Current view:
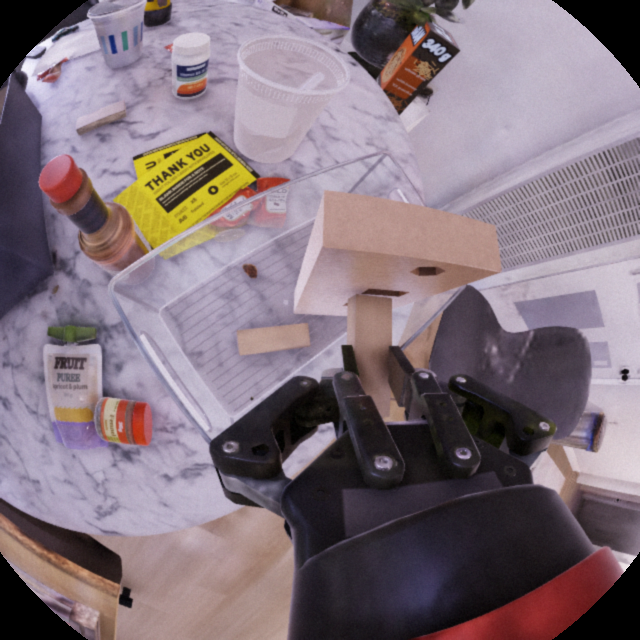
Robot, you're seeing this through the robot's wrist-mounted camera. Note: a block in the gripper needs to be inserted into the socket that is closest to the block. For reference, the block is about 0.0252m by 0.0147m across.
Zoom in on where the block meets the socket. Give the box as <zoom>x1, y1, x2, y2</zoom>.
<zoom>290, 250, 450, 410</zoom>
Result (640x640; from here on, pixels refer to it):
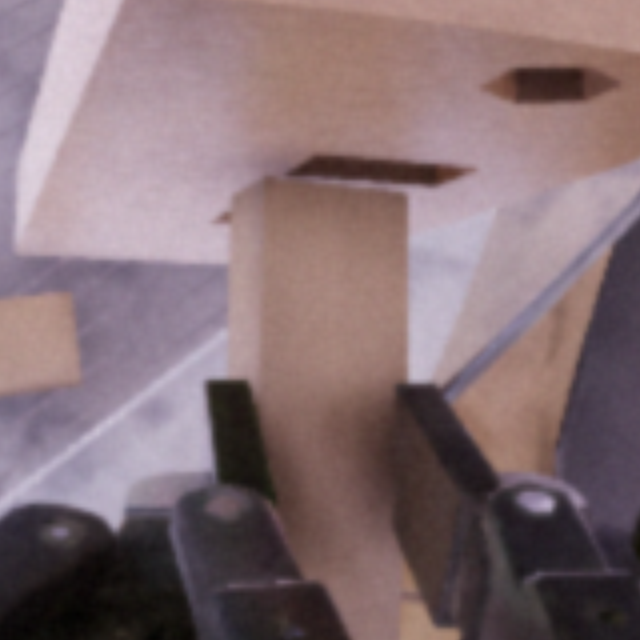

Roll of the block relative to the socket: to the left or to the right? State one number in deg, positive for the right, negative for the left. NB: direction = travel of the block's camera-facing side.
5.6

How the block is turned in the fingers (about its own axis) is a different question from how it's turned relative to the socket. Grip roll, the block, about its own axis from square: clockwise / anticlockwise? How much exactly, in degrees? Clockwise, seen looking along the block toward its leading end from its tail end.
Clockwise, 13.7°

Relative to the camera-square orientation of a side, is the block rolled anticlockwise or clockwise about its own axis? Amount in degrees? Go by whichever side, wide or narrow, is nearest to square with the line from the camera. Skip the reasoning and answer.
Clockwise, 24.3°
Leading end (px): [318, 193]
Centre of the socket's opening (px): [380, 171]
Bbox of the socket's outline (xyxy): [283, 154, 481, 186]
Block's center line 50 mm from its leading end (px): [313, 506]
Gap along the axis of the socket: 3.6 mm
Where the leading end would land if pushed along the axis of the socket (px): [318, 171]
